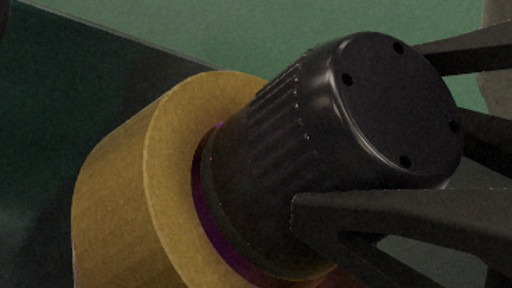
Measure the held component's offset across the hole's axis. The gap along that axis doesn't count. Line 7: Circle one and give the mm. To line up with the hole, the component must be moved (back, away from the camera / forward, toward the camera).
Forward, toward the camera, 1 mm
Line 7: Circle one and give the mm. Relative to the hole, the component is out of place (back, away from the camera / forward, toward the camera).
Back, away from the camera, 1 mm
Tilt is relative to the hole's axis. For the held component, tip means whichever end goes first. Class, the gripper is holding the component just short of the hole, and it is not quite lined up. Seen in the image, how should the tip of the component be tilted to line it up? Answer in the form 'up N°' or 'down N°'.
up 3°
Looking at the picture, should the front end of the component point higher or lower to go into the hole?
higher
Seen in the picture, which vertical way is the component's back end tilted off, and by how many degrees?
Up, 3°
